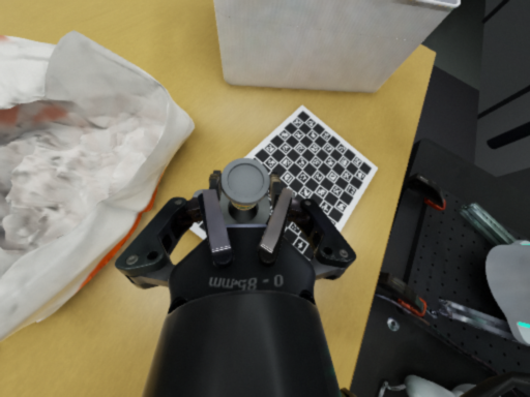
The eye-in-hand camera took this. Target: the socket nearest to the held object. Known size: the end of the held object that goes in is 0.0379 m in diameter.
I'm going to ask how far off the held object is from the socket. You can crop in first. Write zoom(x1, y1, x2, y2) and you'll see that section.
zoom(220, 150, 330, 260)
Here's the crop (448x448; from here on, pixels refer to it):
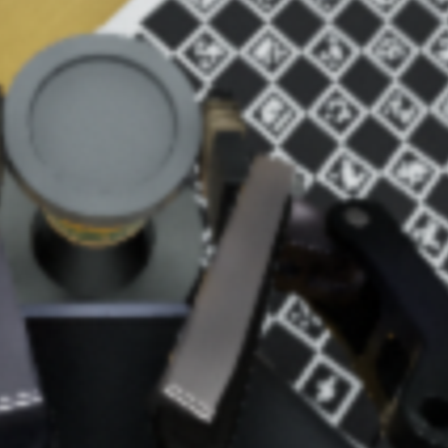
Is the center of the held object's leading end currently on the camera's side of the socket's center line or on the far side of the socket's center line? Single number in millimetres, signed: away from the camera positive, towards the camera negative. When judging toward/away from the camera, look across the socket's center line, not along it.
13
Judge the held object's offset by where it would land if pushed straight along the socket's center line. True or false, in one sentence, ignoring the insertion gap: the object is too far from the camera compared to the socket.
True, it is too far from the camera.
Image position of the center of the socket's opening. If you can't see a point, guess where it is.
(93, 234)
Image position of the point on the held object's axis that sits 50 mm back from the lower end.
(102, 130)
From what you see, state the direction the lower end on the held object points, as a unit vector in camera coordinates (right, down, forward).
[-0.14, 0.30, 0.94]
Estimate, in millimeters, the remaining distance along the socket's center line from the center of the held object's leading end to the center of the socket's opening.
Unclear from nearly end-on: roughly 0 to 14 mm. A side view would help.
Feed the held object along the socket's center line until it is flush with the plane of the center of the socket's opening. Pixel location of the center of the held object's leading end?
(97, 194)
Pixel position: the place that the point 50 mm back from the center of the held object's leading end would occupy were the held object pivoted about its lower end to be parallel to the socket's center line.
(107, 131)
